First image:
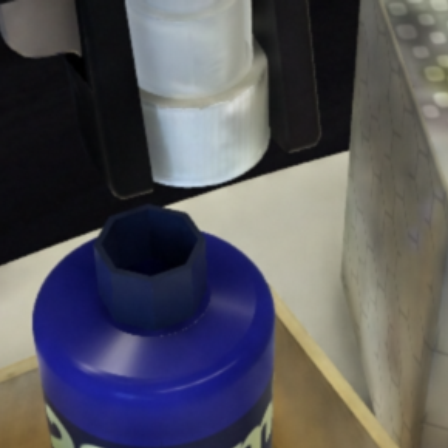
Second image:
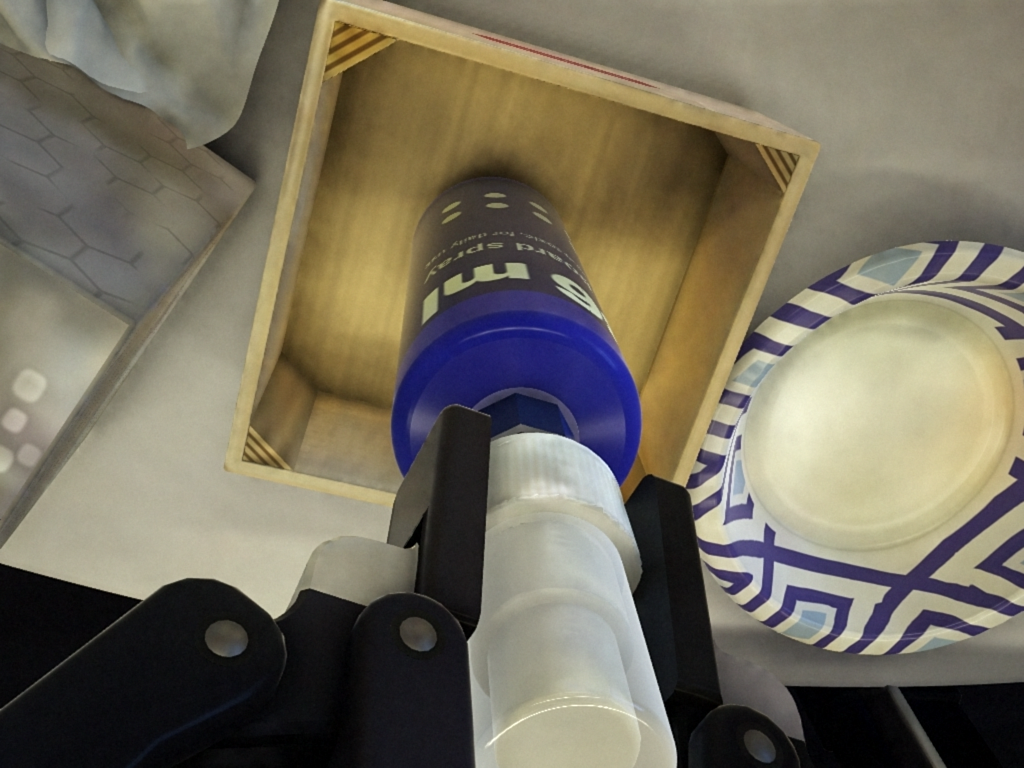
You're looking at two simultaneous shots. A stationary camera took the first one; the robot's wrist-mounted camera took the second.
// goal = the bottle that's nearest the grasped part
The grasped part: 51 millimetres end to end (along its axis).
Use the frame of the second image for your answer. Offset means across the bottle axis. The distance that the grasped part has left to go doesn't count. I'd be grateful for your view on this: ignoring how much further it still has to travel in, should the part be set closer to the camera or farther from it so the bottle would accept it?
farther
